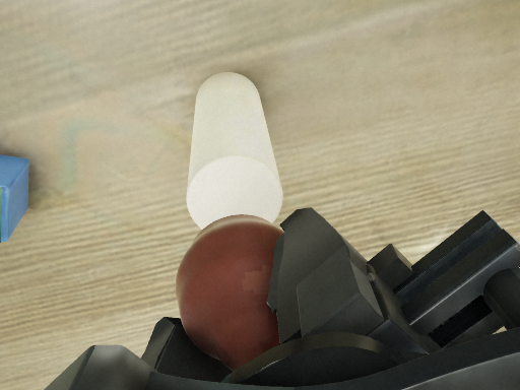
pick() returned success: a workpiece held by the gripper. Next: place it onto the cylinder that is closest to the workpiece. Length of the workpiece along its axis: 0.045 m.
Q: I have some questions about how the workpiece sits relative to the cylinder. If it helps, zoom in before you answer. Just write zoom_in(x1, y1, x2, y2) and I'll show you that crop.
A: zoom_in(80, 80, 370, 370)
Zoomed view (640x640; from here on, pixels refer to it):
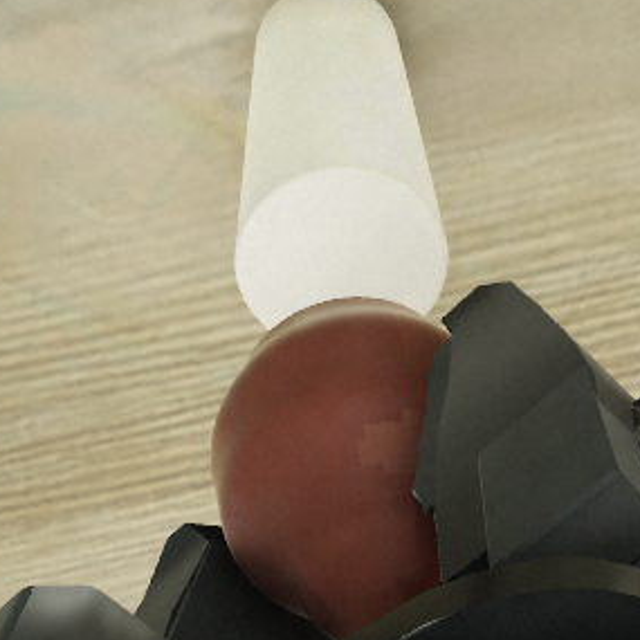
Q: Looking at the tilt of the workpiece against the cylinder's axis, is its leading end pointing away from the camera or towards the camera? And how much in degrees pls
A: Towards, 1°
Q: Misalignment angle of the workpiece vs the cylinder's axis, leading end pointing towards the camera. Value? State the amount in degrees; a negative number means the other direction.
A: 1
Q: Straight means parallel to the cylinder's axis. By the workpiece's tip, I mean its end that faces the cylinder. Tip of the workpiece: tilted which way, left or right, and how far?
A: 5° to the left
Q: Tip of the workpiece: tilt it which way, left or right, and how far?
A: 5° to the right
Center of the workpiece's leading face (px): (348, 388)
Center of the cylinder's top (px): (342, 268)
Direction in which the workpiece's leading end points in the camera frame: [-0.17, -0.49, 0.85]
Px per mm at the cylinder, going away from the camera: 6.3
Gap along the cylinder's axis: 27 mm
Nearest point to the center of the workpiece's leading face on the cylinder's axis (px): (351, 385)
